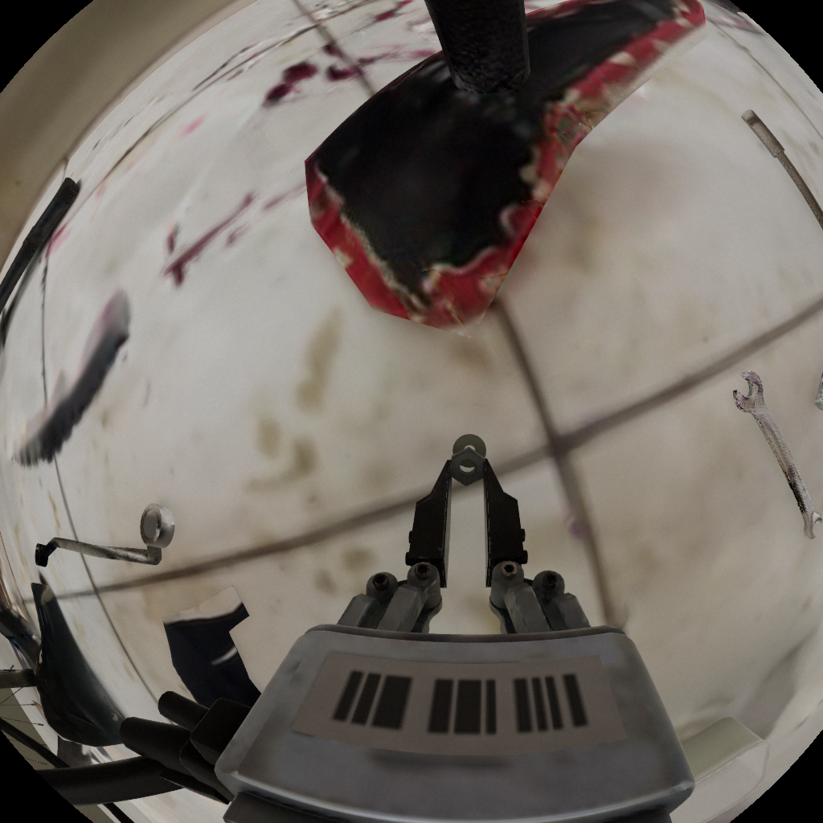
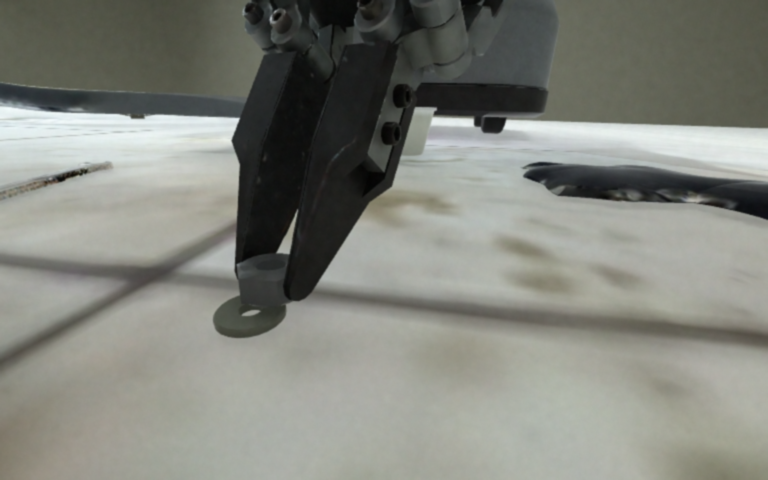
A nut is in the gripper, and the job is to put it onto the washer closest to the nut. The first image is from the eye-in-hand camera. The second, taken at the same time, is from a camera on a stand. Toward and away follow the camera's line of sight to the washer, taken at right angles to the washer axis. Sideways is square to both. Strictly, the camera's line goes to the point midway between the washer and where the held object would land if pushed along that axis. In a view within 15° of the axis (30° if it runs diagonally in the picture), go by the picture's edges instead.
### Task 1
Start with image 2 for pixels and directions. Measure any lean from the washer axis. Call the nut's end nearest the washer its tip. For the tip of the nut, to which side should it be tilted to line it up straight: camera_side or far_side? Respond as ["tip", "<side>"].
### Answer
["tip", "far_side"]

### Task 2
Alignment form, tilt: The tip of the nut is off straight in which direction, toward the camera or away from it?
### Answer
The tip is off straight by 4° toward the camera.

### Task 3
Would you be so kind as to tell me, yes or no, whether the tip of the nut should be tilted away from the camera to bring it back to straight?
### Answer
Yes

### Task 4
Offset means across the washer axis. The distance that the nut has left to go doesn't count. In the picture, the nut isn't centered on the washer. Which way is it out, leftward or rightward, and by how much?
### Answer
Rightward, 5.6 mm

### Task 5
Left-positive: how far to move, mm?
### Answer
5.6 mm

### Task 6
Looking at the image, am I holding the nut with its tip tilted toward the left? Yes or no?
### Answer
Yes

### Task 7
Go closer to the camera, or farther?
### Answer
Closer.

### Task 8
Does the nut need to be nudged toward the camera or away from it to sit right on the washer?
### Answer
Toward it
